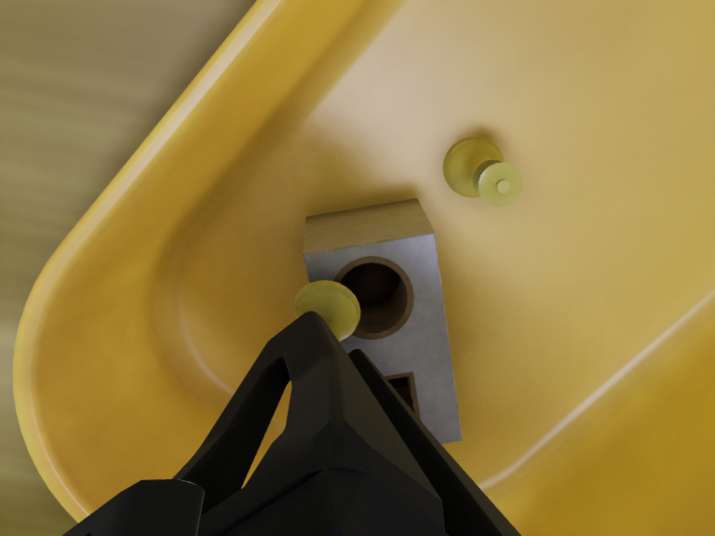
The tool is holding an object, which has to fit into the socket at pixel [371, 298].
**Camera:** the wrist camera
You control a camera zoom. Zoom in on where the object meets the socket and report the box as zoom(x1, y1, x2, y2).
zoom(160, 190, 410, 440)
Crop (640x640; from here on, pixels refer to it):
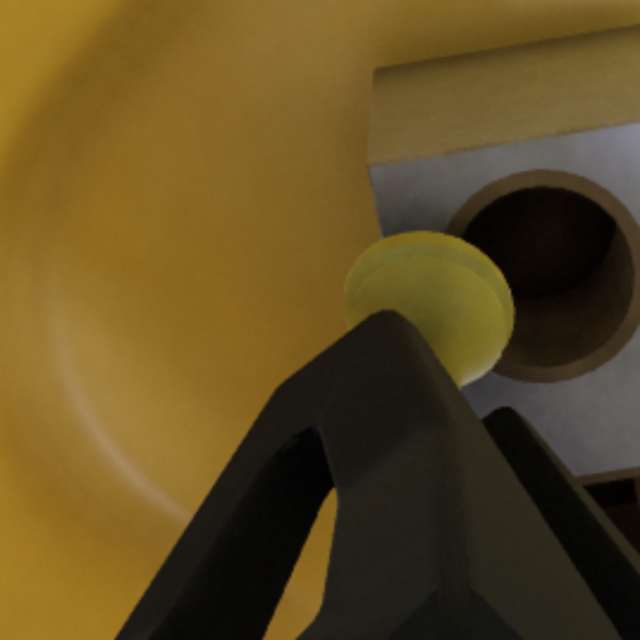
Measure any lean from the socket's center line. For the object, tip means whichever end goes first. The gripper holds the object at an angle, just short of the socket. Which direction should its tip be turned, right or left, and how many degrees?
Left, 7 degrees
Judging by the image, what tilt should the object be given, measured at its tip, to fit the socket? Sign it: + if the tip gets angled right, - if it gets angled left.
-7°
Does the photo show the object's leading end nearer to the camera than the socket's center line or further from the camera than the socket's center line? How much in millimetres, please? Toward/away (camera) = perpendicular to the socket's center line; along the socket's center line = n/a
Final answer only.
Nearer, 1.8 mm
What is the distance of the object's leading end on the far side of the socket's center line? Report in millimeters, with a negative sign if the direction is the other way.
-1.8
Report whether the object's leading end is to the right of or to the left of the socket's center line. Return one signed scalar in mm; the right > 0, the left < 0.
-10.9
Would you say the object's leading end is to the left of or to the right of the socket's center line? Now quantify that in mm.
Left, 10.9 mm
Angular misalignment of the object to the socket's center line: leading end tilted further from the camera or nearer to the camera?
Nearer
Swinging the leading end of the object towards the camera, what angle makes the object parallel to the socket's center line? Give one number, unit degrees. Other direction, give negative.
-19
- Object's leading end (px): (429, 300)
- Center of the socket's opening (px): (543, 278)
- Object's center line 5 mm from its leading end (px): (424, 335)
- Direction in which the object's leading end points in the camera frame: [0.06, -0.61, 0.79]
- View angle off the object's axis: 41°
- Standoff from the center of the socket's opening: 7.6 mm
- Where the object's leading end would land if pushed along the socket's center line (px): (429, 271)
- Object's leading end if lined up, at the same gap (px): (548, 307)
